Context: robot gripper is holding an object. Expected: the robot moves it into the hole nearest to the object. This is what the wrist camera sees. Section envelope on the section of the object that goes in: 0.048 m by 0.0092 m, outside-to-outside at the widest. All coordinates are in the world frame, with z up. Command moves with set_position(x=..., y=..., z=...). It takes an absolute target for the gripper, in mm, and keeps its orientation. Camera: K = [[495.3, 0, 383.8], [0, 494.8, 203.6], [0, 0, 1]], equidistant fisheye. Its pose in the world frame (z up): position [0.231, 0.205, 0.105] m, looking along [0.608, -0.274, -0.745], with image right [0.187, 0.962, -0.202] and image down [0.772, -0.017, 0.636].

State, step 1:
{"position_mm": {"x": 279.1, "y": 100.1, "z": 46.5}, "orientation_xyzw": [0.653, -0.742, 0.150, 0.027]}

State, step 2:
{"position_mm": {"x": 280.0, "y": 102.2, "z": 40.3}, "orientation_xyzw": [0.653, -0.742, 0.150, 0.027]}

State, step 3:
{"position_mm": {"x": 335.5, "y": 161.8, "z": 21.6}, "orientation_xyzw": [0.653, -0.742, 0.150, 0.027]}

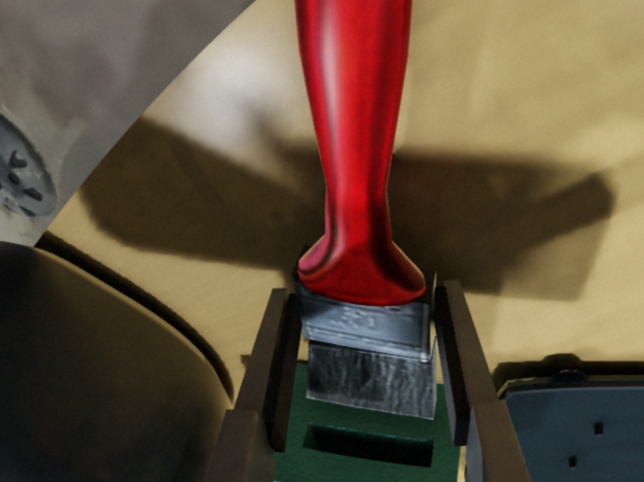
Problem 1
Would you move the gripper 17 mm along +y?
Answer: set_position(x=335.5, y=178.8, z=21.6)
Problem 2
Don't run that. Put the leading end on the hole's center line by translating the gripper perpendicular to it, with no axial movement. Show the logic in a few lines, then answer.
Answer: Now at {"x": 335.5, "y": 161.8, "z": 21.6}
Move by {"x": 0.1, "y": 0.7, "z": 11.7}
x: 335.5 + 0.1 = 335.6
y: 161.8 + 0.7 = 162.5
z: 21.6 + 11.7 = 33.3
=> set_position(x=335.6, y=162.5, z=33.3)
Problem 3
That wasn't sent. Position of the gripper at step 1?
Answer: {"x": 279.1, "y": 100.1, "z": 46.5}
